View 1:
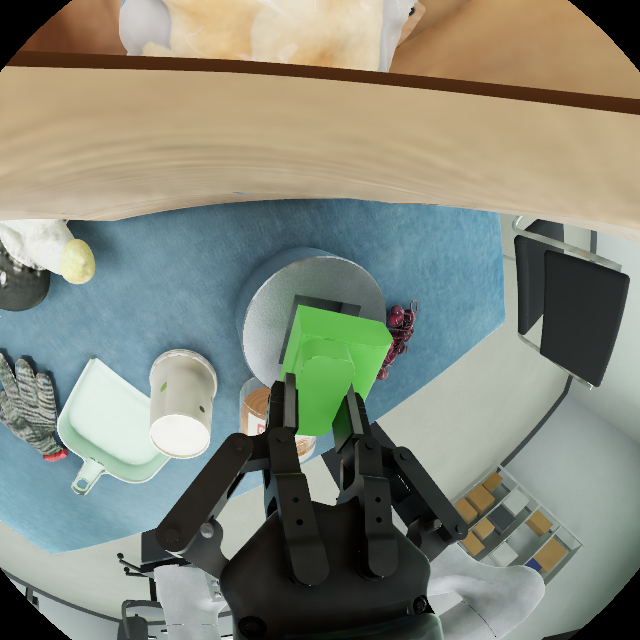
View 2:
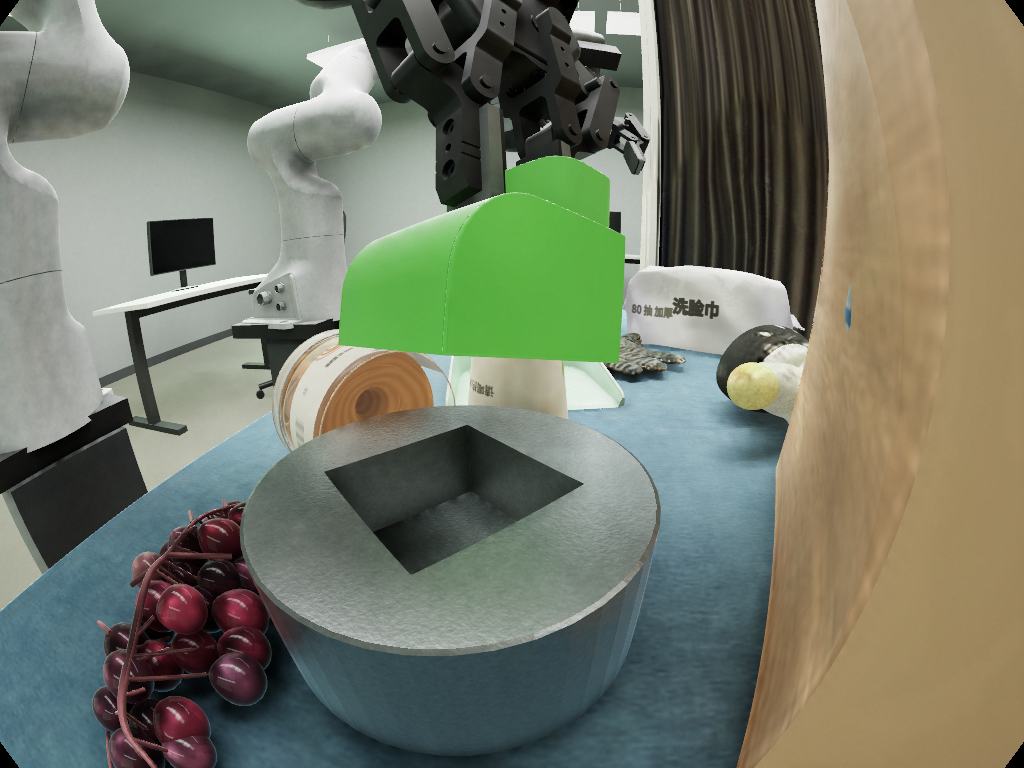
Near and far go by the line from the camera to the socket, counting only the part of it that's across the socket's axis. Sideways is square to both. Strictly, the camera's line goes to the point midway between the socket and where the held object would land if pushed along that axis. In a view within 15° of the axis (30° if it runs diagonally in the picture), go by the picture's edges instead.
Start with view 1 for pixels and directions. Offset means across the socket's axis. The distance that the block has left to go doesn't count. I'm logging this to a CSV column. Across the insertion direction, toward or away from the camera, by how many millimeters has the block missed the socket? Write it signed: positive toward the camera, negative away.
10.4
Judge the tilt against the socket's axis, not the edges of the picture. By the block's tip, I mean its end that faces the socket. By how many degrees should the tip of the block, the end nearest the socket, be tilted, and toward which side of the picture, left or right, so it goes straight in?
13.5° to the left
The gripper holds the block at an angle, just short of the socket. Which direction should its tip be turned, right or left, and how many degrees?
Left, 13.5 degrees
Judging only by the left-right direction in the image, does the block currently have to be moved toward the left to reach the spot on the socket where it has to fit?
No
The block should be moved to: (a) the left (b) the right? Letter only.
b
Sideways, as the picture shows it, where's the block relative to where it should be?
Too far left
